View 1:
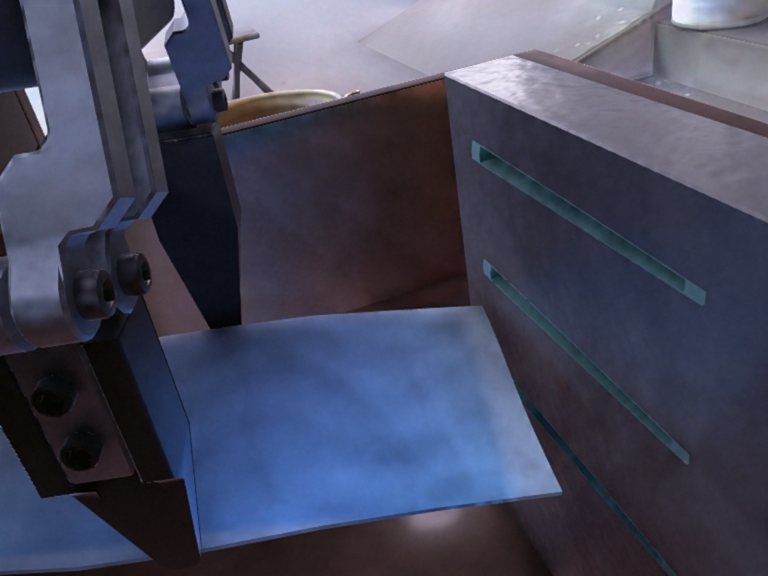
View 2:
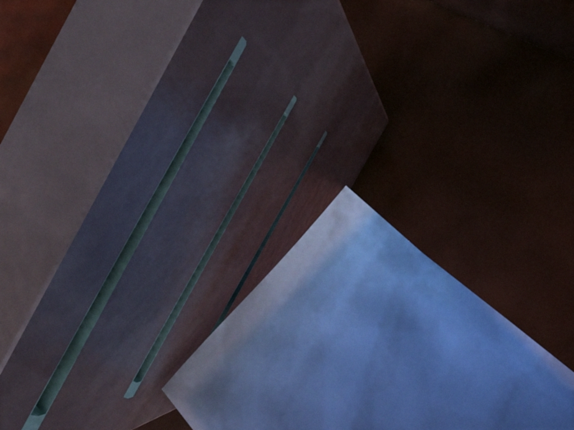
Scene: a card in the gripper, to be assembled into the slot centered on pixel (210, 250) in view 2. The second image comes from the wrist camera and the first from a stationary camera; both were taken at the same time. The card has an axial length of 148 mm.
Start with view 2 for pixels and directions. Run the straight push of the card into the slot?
No. Swing the card's tail end 15° toward the top of the picture and 2° to the far side, pivoting on its leading end. Shift the card 2.8 mm toward the top of the picture and 12.4 mm to the near side. Then slide it straight in.
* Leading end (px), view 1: [517, 381]
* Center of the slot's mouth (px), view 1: [562, 341]
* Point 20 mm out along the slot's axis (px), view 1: [483, 369]
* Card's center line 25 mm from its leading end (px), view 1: [414, 393]
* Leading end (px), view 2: [249, 288]
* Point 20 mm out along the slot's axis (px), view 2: [280, 293]
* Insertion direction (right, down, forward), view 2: [-0.83, -0.48, 0.29]
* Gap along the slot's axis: 9.7 mm
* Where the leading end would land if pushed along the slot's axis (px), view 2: [219, 269]
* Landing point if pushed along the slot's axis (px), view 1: [552, 369]
